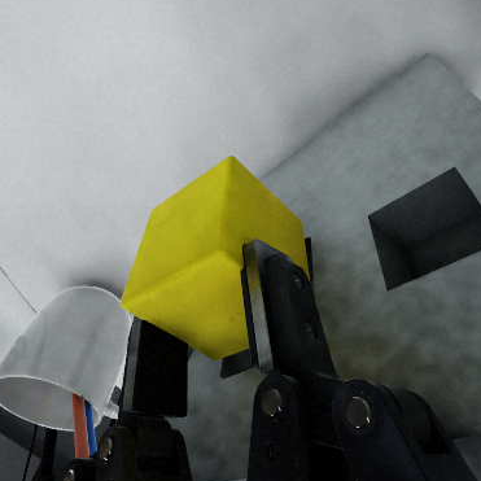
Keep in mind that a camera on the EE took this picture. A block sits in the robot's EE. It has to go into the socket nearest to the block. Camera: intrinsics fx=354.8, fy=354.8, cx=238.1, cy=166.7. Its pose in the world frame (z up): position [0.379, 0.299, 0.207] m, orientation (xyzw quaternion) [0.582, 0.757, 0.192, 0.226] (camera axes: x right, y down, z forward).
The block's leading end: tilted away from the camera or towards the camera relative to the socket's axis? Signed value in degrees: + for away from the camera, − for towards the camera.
8
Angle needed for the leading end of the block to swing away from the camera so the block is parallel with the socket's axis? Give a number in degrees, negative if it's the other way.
-8
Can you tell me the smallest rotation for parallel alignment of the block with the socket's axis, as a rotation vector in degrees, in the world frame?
[4, -3, 6]
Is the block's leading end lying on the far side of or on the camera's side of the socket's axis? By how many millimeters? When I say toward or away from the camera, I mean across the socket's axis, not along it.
0 mm
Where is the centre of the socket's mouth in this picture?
(267, 304)
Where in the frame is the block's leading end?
(261, 288)
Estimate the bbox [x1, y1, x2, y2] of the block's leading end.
[214, 221, 317, 363]
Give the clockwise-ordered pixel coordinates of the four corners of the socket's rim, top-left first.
(235, 279), (310, 235), (317, 342), (219, 381)
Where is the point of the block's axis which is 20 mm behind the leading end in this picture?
(231, 265)
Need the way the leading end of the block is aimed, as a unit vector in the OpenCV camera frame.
[0.66, 0.62, 0.43]
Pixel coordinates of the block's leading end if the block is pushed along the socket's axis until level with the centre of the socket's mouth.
(272, 296)
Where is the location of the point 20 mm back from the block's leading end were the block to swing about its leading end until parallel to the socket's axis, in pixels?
(228, 263)
